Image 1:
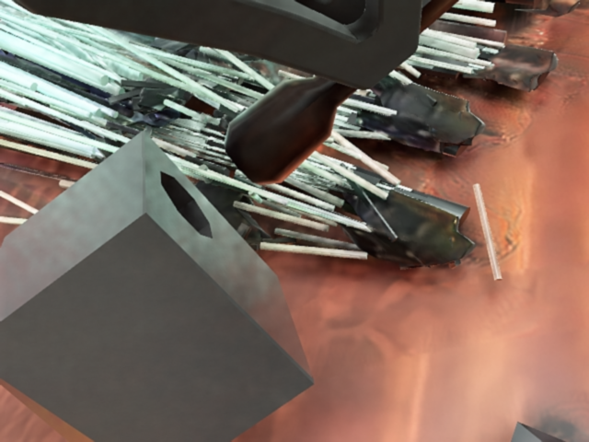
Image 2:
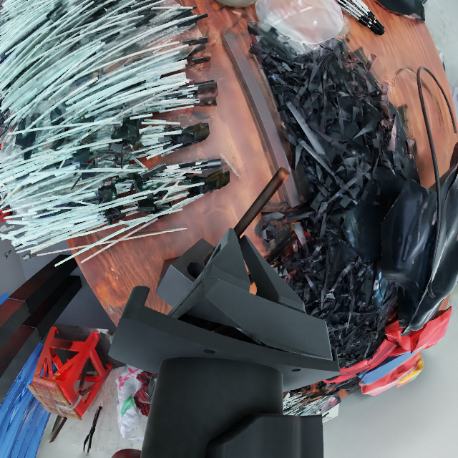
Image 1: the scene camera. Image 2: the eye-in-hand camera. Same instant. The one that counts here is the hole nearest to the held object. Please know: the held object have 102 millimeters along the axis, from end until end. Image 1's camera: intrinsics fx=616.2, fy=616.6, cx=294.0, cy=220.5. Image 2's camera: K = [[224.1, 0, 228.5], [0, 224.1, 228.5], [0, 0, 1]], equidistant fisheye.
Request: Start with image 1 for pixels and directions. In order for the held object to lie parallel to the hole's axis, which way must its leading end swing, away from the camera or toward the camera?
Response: Toward
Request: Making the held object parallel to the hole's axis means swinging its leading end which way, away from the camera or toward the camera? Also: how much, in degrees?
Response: Toward, 4 deg
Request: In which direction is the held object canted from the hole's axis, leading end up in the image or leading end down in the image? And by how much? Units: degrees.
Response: Down, 4 deg
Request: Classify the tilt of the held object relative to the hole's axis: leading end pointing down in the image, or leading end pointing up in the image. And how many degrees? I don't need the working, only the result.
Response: Down, 4 deg
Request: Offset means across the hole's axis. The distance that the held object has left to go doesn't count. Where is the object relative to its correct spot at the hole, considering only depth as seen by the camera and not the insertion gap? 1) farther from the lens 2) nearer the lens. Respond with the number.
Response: 2
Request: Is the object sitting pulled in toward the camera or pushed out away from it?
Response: Pulled in toward the camera, 8.4 mm.
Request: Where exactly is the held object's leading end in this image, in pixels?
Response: (242, 164)
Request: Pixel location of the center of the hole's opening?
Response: (186, 204)
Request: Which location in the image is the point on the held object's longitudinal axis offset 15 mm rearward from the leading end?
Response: (291, 121)
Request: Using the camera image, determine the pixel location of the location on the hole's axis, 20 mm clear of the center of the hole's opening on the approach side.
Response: (251, 156)
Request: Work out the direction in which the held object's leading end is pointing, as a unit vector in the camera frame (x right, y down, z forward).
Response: [-0.76, 0.62, 0.20]
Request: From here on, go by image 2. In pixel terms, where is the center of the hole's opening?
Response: (196, 270)
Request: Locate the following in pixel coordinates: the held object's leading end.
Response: (210, 265)
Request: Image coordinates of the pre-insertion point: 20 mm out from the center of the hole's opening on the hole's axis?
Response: (206, 256)
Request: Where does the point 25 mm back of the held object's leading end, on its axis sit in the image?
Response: (224, 247)
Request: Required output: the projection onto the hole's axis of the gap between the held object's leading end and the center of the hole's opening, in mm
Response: 18.0 mm
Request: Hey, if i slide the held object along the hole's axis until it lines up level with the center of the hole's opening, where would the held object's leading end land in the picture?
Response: (201, 277)
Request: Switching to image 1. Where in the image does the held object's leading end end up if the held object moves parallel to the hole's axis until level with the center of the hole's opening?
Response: (180, 210)
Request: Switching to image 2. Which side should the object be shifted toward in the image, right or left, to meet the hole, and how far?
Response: Left, 7.5 mm
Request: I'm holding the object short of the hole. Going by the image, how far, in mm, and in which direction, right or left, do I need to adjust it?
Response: 7.5 mm, left
